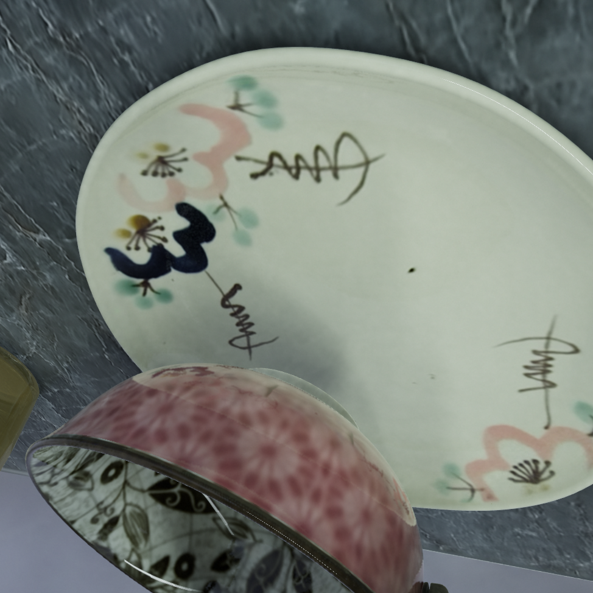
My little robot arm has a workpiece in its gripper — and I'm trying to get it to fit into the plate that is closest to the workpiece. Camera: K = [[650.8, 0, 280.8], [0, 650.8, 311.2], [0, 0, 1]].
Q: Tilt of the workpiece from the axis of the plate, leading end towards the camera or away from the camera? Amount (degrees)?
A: 4° towards

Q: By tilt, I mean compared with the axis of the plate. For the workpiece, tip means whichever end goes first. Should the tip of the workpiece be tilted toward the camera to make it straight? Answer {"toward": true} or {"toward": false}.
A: {"toward": false}

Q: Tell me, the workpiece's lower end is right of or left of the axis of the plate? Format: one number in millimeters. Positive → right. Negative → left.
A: -3.6

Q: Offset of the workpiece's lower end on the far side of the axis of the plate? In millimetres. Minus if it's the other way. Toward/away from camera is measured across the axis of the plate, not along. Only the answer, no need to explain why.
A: 7.9

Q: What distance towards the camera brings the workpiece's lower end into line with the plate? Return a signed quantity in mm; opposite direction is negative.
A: 7.9

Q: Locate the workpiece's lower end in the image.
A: (294, 415)

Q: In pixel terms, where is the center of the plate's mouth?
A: (336, 342)

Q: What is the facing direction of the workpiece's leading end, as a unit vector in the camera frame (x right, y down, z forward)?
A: [0.43, -0.69, 0.58]

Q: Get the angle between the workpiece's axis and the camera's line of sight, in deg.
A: 62

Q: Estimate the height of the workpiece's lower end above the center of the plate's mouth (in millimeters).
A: 28.0

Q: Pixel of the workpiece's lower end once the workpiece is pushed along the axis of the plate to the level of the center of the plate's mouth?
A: (321, 352)

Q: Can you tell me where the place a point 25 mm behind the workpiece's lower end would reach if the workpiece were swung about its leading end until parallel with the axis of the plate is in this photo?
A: (266, 482)
